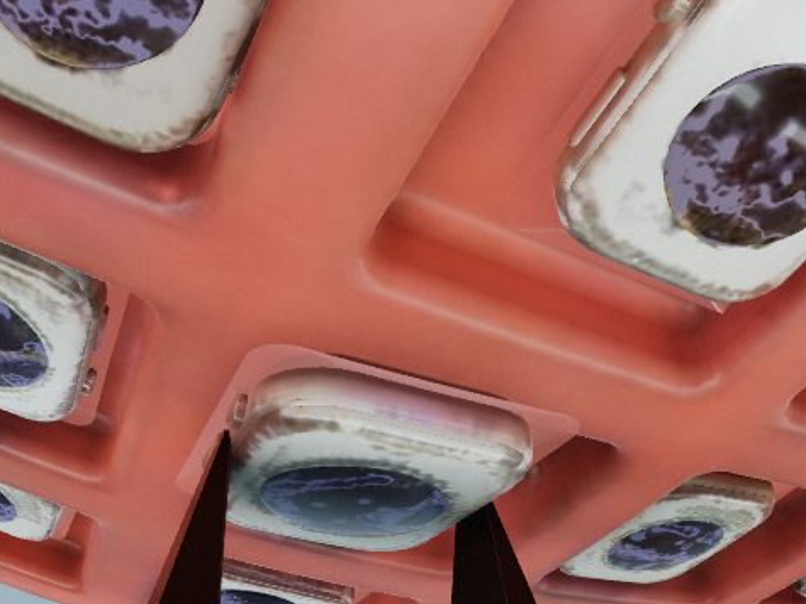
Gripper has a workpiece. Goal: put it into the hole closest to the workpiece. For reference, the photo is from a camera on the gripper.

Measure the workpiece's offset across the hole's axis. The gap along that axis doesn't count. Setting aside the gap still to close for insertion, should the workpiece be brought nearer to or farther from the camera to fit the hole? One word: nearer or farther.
farther
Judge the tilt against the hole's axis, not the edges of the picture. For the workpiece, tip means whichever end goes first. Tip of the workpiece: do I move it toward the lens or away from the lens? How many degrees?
Away from the lens, 6°
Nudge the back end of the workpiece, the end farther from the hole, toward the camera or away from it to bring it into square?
Toward the camera
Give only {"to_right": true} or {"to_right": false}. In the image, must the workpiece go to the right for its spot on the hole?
{"to_right": true}
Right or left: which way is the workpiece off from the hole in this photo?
It's off to the left.
